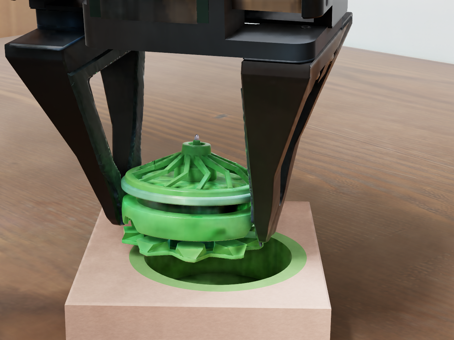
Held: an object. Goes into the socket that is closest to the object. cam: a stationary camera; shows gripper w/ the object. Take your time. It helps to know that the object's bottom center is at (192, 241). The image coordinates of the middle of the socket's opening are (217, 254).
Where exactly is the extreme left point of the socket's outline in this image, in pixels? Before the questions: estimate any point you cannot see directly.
(143, 254)

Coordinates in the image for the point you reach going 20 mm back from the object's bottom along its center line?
(194, 186)

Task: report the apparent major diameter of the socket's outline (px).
148

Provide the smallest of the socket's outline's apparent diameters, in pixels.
57

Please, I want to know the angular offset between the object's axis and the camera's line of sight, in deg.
74

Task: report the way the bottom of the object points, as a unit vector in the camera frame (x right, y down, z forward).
[-0.04, 0.98, 0.21]

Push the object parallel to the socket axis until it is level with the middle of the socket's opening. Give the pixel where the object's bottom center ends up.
(192, 251)

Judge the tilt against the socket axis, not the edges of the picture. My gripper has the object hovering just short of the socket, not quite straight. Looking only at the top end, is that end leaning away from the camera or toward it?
Away from the camera.

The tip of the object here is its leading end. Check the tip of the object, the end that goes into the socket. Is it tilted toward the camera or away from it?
Toward the camera

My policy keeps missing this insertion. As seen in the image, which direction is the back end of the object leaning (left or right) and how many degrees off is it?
Right, 2 degrees

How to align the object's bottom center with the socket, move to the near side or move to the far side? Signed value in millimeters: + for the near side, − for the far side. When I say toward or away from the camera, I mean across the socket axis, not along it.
2.4

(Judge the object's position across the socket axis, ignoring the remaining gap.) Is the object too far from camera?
Yes

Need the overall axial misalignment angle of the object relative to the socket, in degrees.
6
